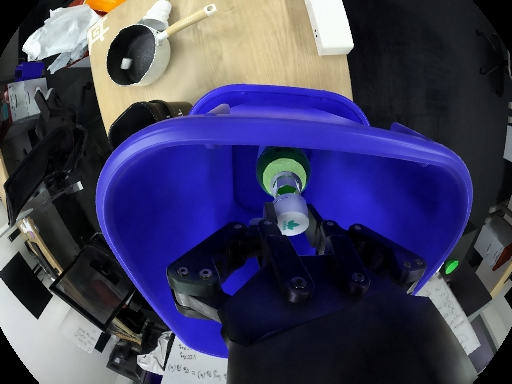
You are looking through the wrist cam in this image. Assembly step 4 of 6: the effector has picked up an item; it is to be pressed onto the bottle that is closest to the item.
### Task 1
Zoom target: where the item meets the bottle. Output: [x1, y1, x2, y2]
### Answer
[240, 150, 340, 250]
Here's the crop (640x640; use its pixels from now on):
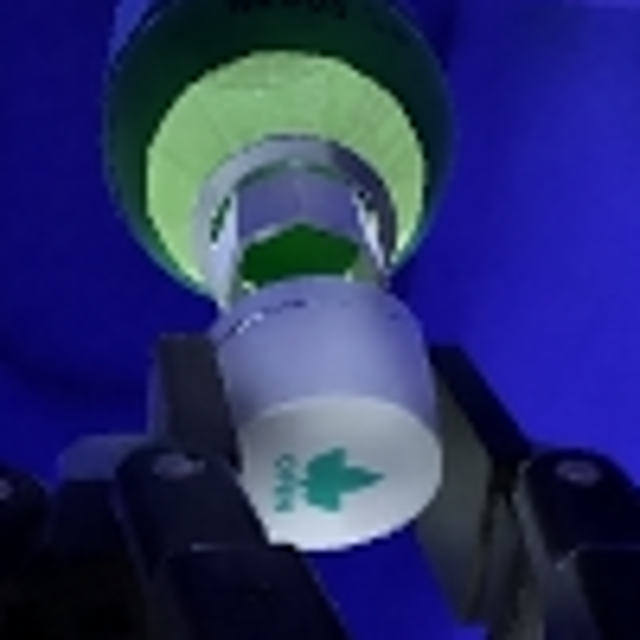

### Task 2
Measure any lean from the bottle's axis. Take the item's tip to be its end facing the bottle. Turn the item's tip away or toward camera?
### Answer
away

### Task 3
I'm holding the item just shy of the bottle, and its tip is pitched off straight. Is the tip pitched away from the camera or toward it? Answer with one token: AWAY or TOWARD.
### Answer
TOWARD

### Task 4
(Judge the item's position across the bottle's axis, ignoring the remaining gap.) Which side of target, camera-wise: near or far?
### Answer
Far.

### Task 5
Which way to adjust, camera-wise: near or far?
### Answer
Near.

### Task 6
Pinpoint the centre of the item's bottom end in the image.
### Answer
x=312, y=357

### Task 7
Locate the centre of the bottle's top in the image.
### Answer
x=302, y=293

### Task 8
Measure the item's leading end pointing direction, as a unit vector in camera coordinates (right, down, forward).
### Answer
[0.02, -0.67, 0.74]

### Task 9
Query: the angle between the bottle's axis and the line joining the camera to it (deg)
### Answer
29

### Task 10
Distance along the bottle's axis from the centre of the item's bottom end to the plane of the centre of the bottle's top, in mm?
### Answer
13.6 mm

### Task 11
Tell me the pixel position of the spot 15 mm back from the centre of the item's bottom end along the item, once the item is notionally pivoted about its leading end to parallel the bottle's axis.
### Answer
x=320, y=421
